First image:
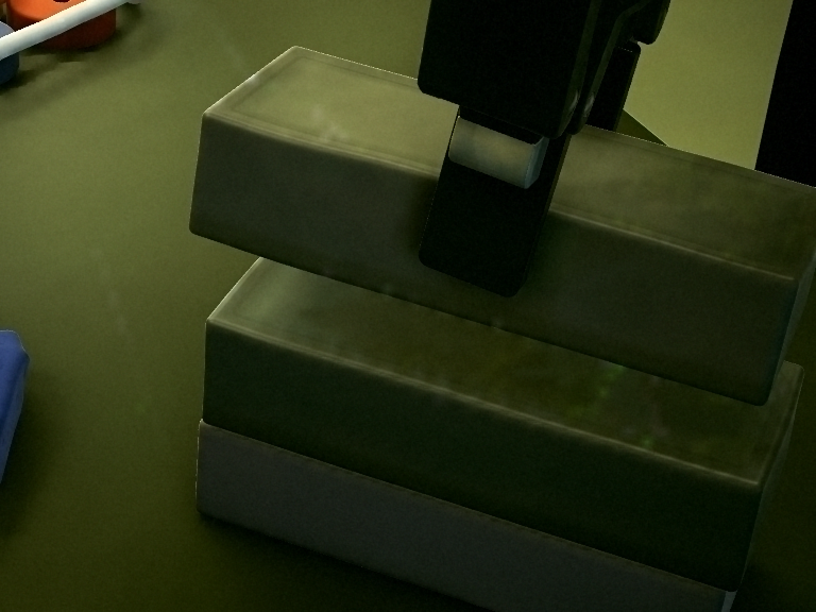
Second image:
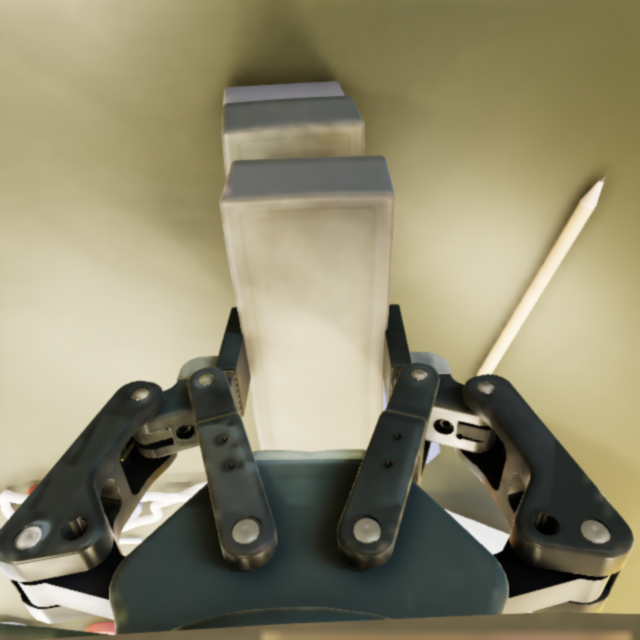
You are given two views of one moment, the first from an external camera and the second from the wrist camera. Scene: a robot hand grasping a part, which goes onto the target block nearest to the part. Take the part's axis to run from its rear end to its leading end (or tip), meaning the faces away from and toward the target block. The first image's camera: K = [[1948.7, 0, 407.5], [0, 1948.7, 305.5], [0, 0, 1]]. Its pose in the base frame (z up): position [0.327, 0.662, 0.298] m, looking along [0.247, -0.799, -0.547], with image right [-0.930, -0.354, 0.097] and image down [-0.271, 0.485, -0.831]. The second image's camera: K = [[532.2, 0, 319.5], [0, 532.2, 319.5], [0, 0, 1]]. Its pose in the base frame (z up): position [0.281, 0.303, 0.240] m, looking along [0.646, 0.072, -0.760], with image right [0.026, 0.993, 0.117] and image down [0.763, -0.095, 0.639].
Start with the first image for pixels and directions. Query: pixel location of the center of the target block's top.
(509,342)
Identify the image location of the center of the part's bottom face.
(499,276)
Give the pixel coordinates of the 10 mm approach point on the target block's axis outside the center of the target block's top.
(515,304)
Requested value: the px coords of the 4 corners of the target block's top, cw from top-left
(295,216), (810,363), (763,490), (202,320)
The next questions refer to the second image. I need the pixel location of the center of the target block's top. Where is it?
(301,275)
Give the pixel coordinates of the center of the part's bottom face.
(315,308)
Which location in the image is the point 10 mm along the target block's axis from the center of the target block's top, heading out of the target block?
(303,289)
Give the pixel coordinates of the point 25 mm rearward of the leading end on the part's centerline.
(315,351)
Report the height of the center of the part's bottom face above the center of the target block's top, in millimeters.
18.4 mm
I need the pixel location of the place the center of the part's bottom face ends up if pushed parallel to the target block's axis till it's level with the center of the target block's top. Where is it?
(310,281)
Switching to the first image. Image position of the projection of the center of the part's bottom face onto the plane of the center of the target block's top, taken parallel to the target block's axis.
(489,346)
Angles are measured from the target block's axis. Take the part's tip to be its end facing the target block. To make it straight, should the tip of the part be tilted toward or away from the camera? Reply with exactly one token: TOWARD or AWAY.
AWAY
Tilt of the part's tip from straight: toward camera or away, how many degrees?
Toward, 6.0°
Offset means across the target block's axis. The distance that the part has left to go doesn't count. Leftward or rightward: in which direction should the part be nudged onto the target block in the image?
Rightward
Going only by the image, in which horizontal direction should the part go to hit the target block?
Rightward
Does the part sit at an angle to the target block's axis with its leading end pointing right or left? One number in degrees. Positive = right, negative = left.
-2.4
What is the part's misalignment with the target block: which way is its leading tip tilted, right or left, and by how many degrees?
Left, 2.4 degrees
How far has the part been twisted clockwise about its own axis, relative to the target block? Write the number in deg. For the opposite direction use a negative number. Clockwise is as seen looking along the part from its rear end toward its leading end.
-0.5
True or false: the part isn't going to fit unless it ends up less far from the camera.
False
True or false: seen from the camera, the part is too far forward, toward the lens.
True
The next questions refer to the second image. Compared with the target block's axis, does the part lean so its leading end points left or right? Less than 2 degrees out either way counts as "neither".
right
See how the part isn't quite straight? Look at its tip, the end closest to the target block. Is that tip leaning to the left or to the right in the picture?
Right
